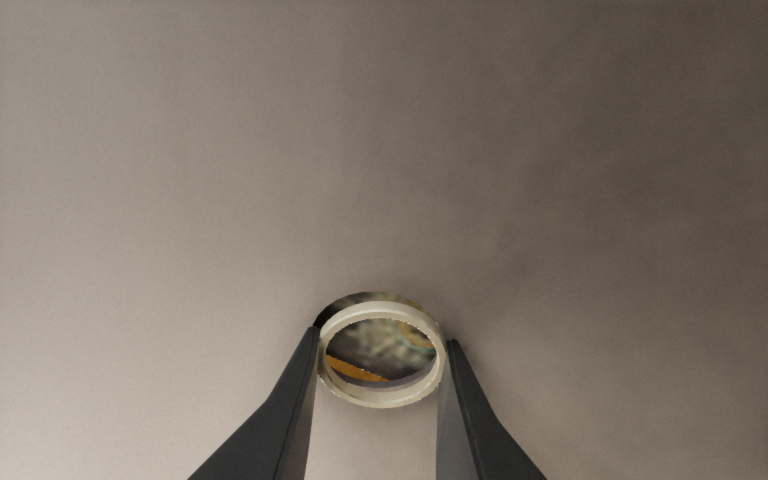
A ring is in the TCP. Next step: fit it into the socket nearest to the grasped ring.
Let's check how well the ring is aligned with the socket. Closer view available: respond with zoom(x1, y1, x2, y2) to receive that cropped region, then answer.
zoom(260, 200, 510, 450)
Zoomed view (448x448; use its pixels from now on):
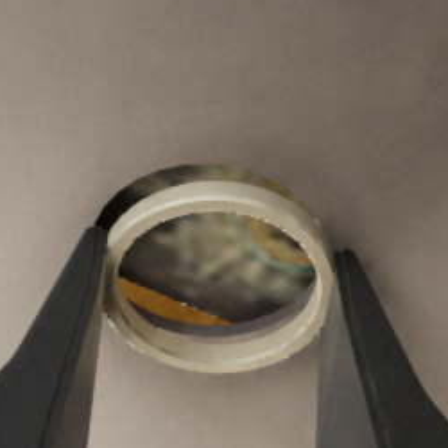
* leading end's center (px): x=217, y=272
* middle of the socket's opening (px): x=208, y=255
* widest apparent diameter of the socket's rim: 237 px
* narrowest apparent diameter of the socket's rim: 172 px
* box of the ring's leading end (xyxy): [99, 179, 335, 356]
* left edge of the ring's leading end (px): x=99, y=267
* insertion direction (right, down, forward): [0.03, -0.57, 0.82]
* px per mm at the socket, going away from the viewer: 5.7
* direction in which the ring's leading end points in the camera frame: [0.02, -0.54, 0.84]
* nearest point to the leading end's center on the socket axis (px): x=207, y=264
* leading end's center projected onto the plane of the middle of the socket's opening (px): x=217, y=263
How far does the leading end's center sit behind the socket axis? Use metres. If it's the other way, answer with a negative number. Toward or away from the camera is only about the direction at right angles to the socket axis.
0.0013
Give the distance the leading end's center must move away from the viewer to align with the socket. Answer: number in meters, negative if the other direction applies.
-0.0013
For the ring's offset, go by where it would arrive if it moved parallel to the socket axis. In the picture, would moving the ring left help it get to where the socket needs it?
Yes
